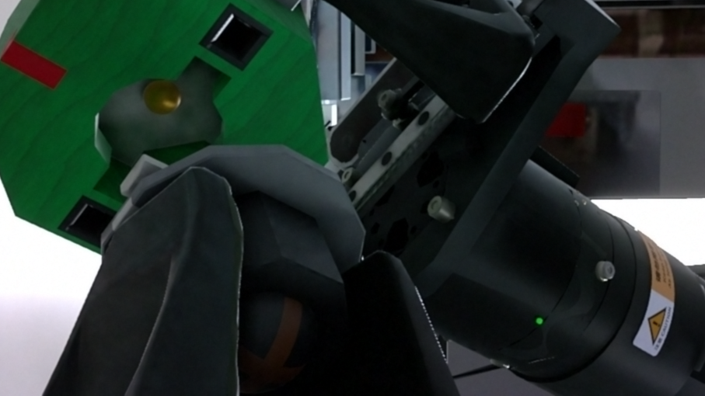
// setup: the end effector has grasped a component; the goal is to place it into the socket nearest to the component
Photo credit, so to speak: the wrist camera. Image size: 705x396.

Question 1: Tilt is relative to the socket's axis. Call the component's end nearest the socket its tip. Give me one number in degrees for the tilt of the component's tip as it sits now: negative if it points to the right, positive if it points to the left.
+7°

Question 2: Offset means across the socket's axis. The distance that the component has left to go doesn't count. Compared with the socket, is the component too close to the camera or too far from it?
Too close

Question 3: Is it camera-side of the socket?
Yes.

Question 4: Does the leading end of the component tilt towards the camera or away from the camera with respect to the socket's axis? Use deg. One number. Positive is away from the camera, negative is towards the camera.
+2

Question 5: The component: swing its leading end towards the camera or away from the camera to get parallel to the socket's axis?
towards
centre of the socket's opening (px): (161, 134)
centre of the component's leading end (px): (221, 208)
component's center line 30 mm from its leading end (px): (255, 330)
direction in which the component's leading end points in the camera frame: [-0.27, -0.47, 0.84]
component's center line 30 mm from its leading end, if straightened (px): (229, 339)
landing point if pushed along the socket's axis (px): (215, 117)
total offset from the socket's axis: 0.011 m
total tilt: 7 deg
